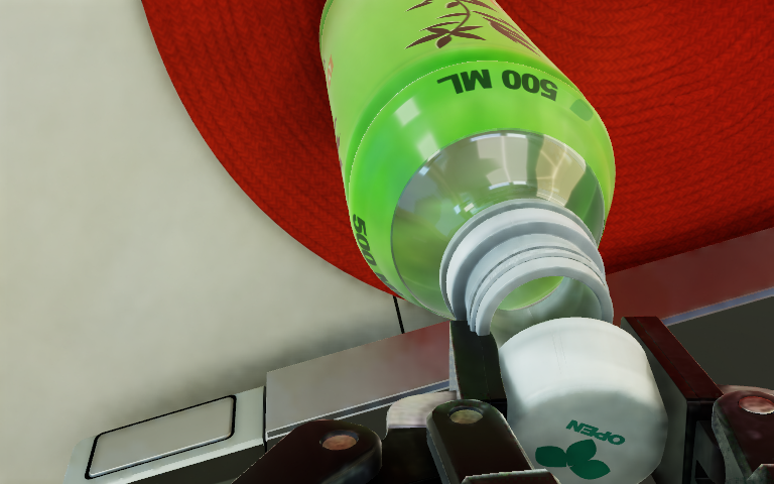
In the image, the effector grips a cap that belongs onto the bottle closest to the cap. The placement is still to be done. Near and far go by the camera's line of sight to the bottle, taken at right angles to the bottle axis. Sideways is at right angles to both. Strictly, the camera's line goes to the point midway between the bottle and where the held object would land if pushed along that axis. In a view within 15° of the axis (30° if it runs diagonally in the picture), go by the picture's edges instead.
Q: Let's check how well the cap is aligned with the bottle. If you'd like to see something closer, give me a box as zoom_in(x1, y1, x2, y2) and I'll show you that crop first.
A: zoom_in(410, 154, 740, 484)
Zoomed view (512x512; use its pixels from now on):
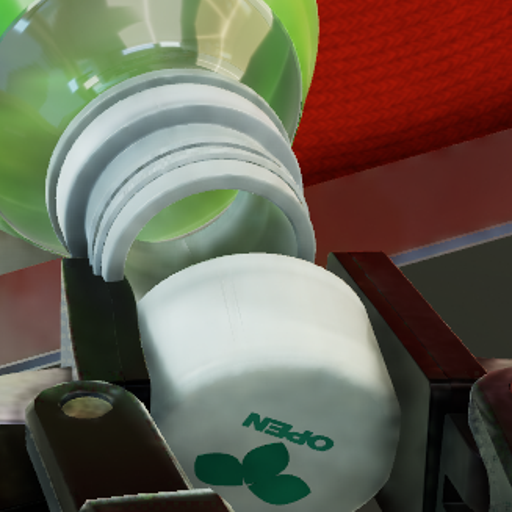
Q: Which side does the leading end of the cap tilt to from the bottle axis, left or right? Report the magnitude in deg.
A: Right, 8 degrees
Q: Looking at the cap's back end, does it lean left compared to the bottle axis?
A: Yes
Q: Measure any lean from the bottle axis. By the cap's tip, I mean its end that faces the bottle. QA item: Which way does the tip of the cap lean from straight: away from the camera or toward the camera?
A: The tip leans 3° toward the camera.
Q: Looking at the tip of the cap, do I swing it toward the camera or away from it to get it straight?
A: Away
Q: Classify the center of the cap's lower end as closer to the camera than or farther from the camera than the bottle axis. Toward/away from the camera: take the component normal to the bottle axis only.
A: Farther
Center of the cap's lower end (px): [240, 345]
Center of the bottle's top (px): [211, 267]
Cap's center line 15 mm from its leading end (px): [264, 442]
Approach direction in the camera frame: [-0.11, -0.48, 0.87]
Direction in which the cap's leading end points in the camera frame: [0.00, -0.58, 0.82]
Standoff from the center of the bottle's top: 5.1 mm
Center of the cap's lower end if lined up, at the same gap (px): [223, 292]
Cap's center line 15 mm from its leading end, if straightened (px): [280, 430]
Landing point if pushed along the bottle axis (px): [228, 319]
